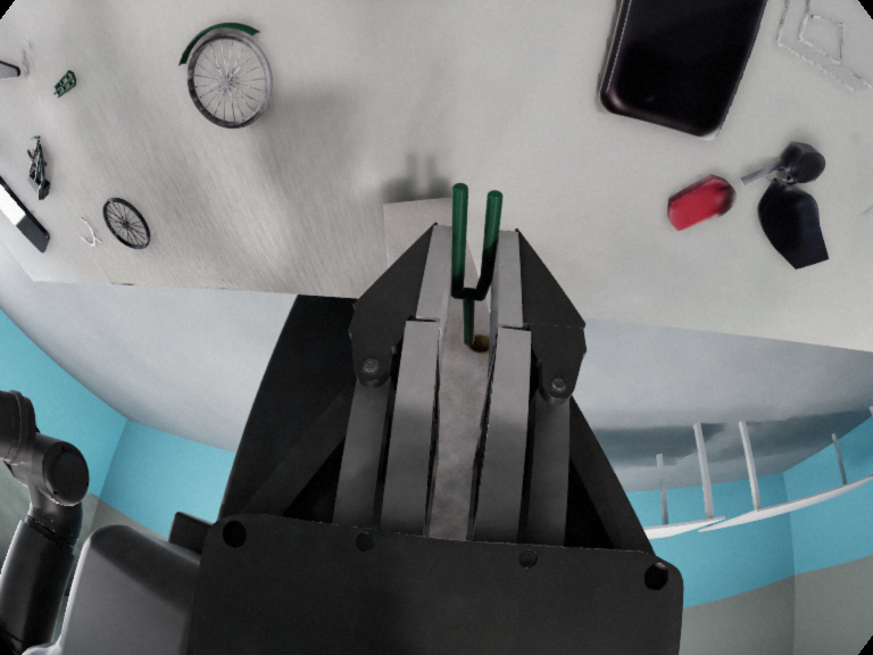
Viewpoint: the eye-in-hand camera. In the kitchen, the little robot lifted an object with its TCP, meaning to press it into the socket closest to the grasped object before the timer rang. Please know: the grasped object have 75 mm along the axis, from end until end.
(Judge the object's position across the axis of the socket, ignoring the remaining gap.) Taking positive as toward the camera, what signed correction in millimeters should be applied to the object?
-2.8 mm
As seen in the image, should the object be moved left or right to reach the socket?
Right
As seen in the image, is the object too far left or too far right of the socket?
Too far left
